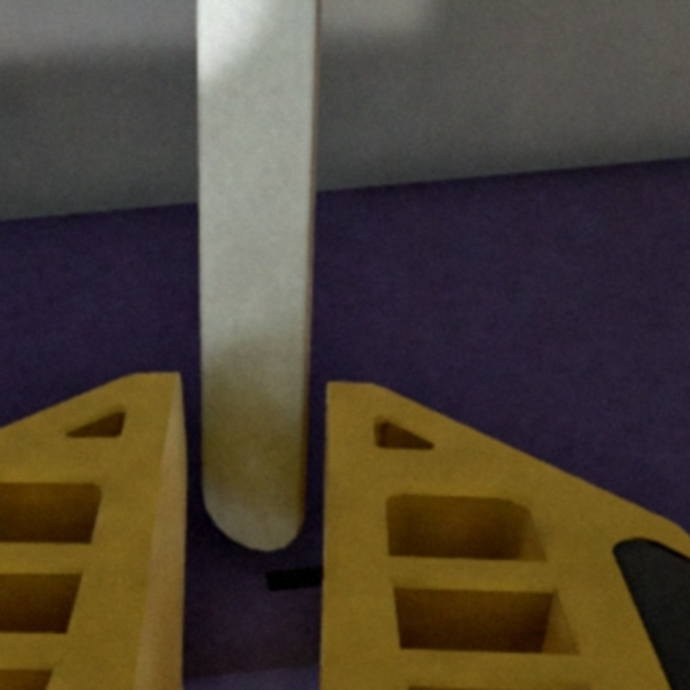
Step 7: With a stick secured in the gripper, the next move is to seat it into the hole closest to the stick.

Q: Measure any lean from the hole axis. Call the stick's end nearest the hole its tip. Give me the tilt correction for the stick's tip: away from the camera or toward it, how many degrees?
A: Away from the camera, 8°
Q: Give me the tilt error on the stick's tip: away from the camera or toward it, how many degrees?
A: Toward the camera, 8°
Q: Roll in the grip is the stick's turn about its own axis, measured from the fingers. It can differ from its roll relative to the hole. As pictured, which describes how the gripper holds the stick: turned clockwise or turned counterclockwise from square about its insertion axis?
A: It's held turned clockwise from square.
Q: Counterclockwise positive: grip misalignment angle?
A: -24°
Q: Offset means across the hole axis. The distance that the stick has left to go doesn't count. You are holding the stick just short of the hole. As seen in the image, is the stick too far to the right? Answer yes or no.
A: No
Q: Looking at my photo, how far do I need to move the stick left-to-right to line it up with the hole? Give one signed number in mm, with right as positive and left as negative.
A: +7.1 mm
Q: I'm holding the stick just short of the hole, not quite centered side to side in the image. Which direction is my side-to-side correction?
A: Rightward.
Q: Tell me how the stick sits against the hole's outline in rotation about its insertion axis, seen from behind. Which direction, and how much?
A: Clockwise, 34 degrees
